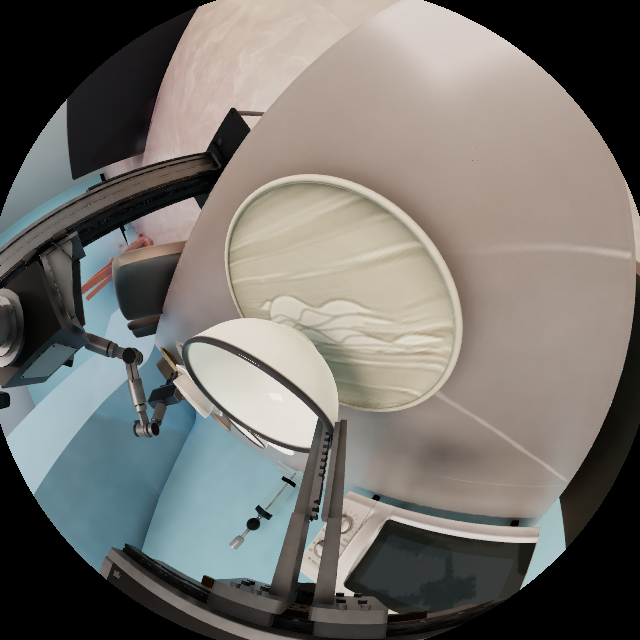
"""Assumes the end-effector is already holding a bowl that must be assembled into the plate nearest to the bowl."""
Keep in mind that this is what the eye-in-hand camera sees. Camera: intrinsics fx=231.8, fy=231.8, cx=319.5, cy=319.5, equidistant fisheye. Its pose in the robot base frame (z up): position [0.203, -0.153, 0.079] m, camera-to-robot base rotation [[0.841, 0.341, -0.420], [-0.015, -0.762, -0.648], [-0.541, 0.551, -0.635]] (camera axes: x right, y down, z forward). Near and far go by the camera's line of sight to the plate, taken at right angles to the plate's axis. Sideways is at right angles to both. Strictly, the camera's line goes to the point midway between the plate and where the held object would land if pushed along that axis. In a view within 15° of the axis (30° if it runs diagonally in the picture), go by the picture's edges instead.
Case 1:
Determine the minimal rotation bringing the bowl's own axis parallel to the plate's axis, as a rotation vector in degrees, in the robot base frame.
[1, -10, 0]

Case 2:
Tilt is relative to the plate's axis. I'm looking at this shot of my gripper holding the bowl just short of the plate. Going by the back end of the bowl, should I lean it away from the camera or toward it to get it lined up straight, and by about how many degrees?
Away from the camera, 7°

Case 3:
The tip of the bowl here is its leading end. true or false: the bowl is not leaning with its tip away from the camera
false

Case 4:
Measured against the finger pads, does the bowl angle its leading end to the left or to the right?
right

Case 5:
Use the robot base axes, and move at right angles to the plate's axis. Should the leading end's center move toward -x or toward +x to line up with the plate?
+x

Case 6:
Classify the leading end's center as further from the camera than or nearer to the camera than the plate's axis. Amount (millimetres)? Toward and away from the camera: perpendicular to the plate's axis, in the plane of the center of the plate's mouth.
24.5 mm further

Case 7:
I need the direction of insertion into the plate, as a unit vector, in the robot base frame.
[0.00, 0.00, -1.00]

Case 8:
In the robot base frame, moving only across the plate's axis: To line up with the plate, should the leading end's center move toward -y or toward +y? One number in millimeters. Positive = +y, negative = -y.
21.0

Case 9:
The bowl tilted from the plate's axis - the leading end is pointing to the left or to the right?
left

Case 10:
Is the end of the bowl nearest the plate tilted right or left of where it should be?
left

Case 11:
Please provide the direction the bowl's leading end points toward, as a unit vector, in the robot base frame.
[-0.18, -0.02, -0.98]

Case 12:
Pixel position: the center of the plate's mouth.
[314, 322]

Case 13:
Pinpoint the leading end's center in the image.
[290, 348]

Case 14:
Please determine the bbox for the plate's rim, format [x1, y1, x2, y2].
[226, 182, 456, 410]

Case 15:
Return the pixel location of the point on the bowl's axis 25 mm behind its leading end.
[274, 371]

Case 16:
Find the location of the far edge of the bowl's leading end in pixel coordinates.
[279, 360]

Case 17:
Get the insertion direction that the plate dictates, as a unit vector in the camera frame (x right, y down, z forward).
[0.54, -0.55, 0.64]

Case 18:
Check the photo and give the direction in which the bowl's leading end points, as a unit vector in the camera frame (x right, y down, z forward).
[0.38, -0.59, 0.72]

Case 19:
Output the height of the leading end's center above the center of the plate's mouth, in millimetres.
15.7

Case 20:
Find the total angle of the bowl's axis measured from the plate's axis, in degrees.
11
